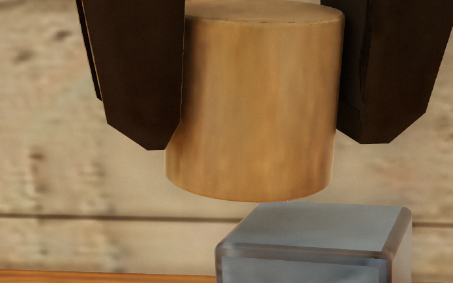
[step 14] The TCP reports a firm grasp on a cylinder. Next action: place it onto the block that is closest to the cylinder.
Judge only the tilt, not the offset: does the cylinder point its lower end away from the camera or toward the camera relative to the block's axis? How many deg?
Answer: 3.5 degrees away
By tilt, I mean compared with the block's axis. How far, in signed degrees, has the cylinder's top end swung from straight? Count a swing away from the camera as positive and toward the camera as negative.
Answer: -3.5°
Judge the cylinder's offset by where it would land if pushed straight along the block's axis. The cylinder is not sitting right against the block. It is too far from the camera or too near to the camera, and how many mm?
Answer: Too near to the camera, by 1.9 mm.
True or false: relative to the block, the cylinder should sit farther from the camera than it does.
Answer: True
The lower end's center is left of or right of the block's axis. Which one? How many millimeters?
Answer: 12.1 mm left
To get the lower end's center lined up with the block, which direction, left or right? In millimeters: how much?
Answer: 12.1 mm right
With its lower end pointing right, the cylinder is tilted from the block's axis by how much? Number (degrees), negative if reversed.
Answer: -5.0
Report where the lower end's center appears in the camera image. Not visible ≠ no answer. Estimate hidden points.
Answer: [247, 175]
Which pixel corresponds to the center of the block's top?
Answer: [317, 223]
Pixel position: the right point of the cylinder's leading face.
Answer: [331, 179]
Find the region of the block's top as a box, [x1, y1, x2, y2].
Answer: [213, 198, 411, 255]
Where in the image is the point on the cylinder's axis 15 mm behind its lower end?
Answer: [251, 91]
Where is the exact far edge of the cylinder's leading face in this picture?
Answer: [250, 151]
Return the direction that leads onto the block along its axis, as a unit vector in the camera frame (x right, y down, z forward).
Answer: [0.06, 0.95, 0.29]
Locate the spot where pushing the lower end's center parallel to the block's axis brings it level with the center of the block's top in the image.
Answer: [249, 228]
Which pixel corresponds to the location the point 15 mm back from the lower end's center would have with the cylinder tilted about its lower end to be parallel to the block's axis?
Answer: [244, 90]
